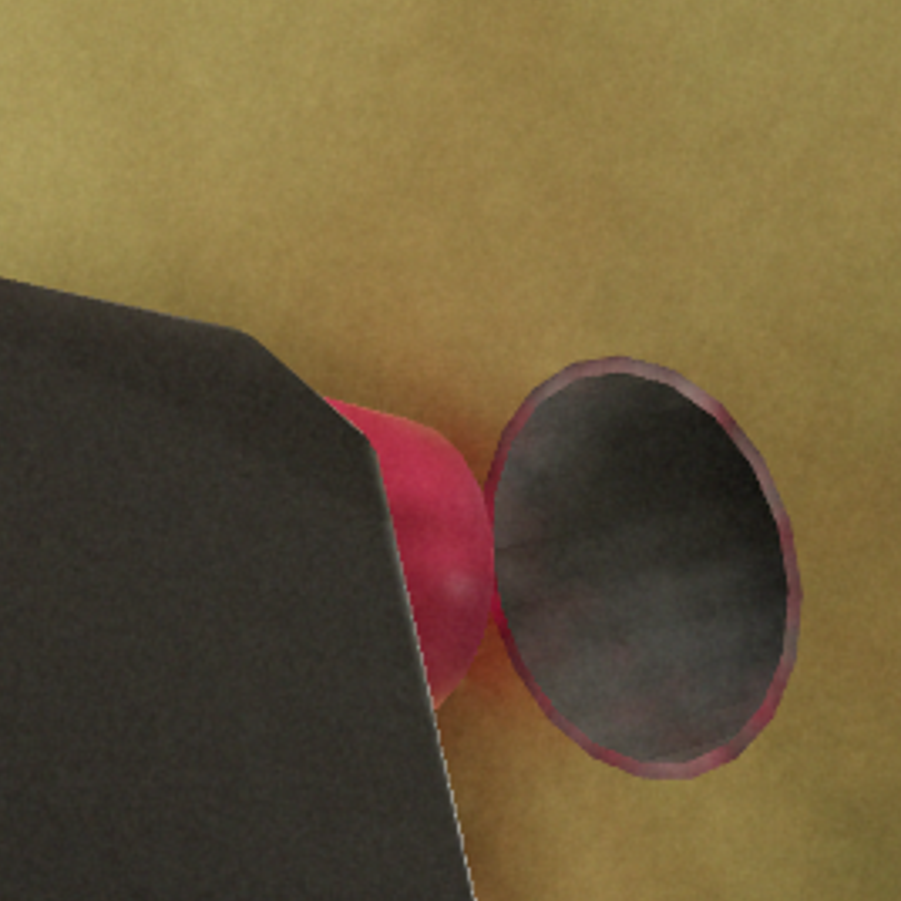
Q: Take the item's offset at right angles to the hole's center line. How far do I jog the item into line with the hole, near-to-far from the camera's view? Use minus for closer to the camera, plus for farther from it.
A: -6.3 mm
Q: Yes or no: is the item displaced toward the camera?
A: No
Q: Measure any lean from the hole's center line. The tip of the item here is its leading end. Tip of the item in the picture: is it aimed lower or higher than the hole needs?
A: lower
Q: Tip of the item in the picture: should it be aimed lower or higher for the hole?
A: higher
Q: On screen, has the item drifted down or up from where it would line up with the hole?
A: Up
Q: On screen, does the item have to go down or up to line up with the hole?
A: Down
